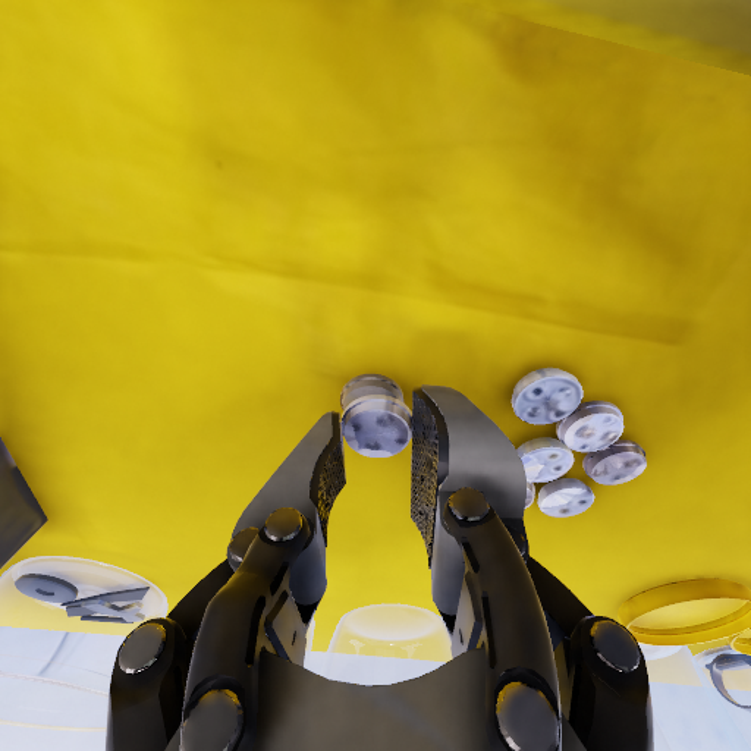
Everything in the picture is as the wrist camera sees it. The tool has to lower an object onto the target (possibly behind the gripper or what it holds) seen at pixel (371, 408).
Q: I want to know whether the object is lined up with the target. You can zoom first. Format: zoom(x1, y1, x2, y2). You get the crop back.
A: zoom(290, 320, 450, 480)
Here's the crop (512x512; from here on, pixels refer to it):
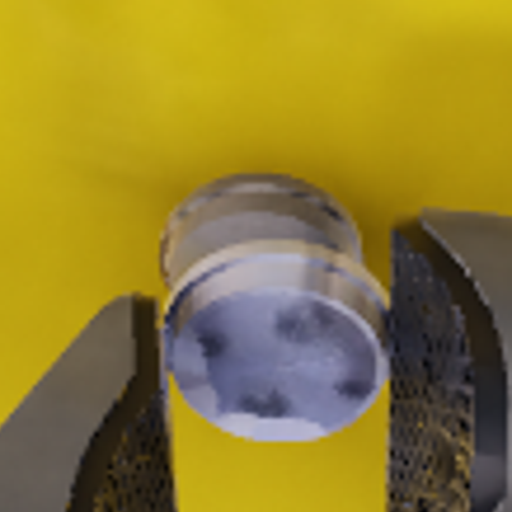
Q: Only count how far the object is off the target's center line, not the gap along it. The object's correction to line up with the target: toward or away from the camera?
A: Away
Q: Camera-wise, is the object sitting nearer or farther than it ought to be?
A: nearer
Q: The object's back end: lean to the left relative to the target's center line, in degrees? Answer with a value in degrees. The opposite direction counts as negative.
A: +1
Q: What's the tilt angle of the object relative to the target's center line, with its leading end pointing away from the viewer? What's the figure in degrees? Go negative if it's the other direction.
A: +2
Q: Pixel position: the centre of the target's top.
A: (259, 284)
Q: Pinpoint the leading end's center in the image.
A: (279, 327)
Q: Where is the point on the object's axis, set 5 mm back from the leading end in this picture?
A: (278, 358)
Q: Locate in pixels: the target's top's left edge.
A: (165, 281)
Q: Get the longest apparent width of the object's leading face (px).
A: 232 px
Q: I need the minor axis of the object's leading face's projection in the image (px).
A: 172 px
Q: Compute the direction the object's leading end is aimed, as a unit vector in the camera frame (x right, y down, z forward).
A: [0.04, -0.58, 0.82]
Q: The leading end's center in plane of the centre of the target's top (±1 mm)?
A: no
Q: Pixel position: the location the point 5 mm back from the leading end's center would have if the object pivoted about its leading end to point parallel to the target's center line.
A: (279, 359)
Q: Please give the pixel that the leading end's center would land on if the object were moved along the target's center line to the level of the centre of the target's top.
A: (281, 244)
